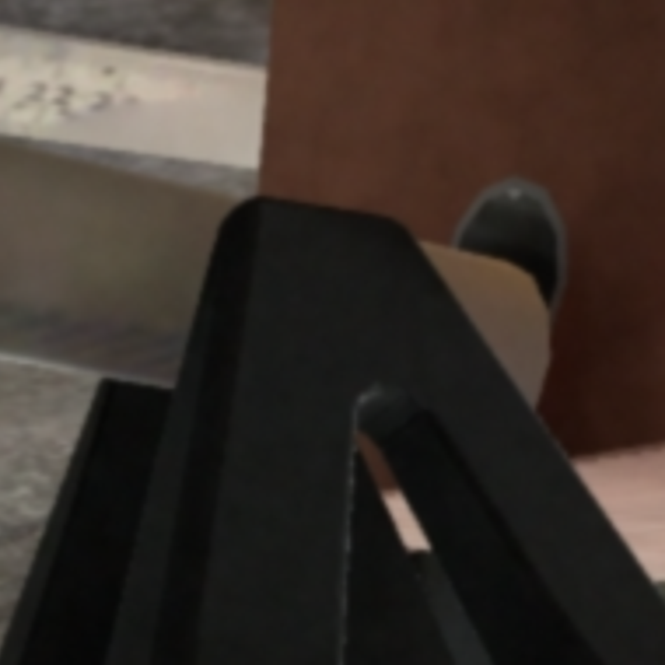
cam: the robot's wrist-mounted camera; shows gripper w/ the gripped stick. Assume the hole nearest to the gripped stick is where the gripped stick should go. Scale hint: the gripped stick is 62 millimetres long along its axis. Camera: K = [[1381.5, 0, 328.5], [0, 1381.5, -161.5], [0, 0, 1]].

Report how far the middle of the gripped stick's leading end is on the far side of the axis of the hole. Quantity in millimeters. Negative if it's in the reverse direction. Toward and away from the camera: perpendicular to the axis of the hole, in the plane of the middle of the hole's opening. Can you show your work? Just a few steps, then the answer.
Leading end at (495, 350), hole at (501, 276)
Gap along the axis ≈ 2.8 mm
Pushed straight in, it lands at (521, 356)
Its miss has a component of 34.5 px to the near side
Scale that way ≈ 7.54 px/mm
Offset = 34.5 / 7.54 = 4.6 mm
So: -4.6
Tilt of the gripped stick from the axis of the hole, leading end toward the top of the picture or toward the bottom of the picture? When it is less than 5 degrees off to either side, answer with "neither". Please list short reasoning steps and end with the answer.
Leading end at (495, 350)
30 mm back along its center line: (161, 282)
If it were straight, that would be at (165, 276)
The difference has a component of 7.3 px toward the bottom of the picture
At about 14.78 px/mm, that's 7.3 / 14.78 = 0.5 mm
Its back end leans asin(0.5 / 30) = 1° that way, so its leading end points toward the top of the picture
So: neither
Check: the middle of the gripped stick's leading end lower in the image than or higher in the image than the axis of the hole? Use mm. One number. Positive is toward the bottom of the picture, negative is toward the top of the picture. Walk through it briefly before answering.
Leading end at (495, 350), hole at (501, 276)
Gap along the axis ≈ 2.8 mm
Pushed straight in, it lands at (521, 356)
Its miss has a component of 73.5 px toward the bottom of the picture
Scale that way ≈ 12.52 px/mm
Offset = 73.5 / 12.52 = 5.9 mm
So: 5.9
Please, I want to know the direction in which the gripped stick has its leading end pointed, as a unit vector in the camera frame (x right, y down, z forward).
[0.85, 0.32, 0.43]
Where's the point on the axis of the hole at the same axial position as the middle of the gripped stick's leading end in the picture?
(475, 269)
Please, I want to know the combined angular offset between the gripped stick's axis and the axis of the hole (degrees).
1
